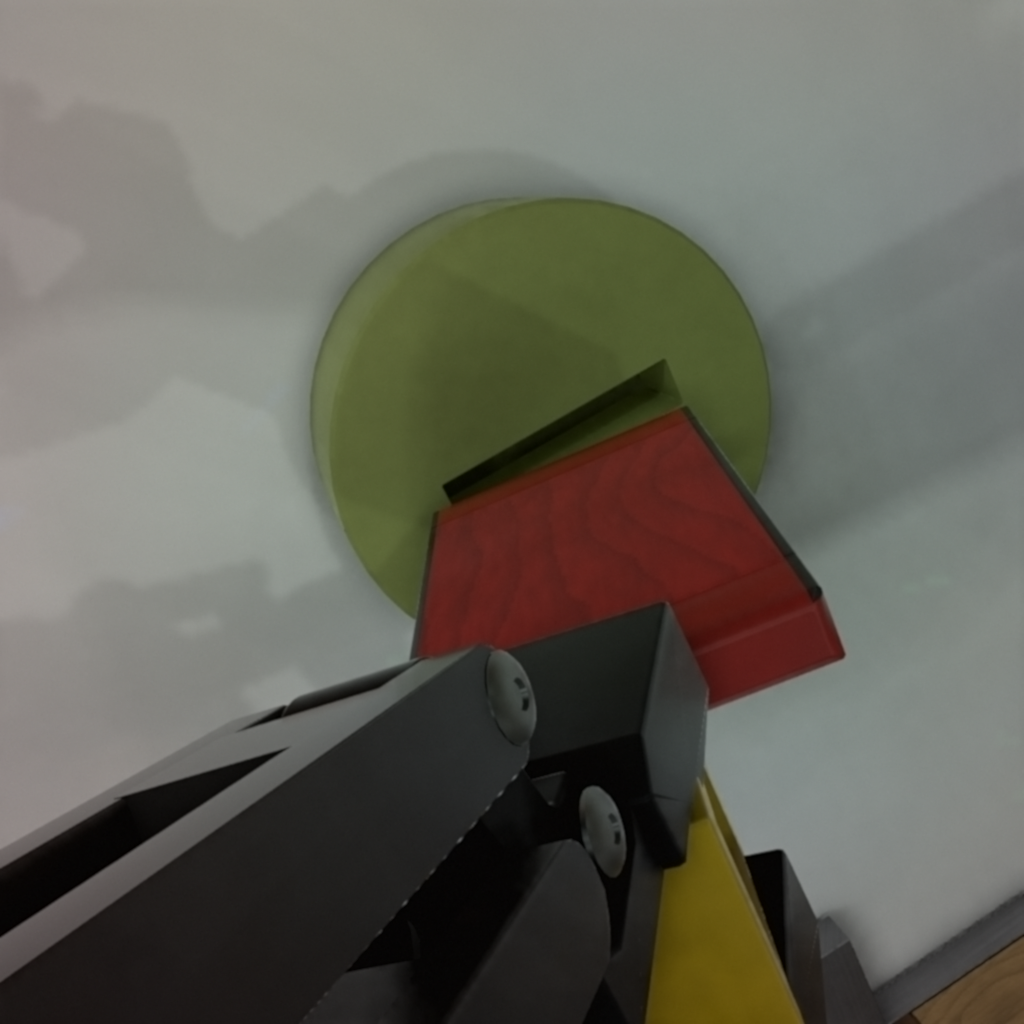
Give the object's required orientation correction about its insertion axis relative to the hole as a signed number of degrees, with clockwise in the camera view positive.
-2°
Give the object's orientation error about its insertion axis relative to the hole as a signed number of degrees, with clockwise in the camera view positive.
2°
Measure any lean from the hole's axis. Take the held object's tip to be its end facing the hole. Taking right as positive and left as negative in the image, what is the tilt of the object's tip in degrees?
16°
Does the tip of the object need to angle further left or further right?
Further left
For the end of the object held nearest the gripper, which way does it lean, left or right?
left
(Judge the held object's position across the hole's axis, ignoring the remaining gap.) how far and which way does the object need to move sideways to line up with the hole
4 mm right
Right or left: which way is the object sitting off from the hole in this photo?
left
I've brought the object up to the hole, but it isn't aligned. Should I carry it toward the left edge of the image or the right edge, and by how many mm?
The right edge, 4 mm
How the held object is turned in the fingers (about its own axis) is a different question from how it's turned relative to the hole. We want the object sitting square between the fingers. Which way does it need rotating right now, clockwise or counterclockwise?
It needs rotating counterclockwise, by 2°.
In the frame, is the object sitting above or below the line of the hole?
Below
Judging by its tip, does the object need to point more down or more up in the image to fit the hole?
down
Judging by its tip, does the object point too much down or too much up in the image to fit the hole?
up
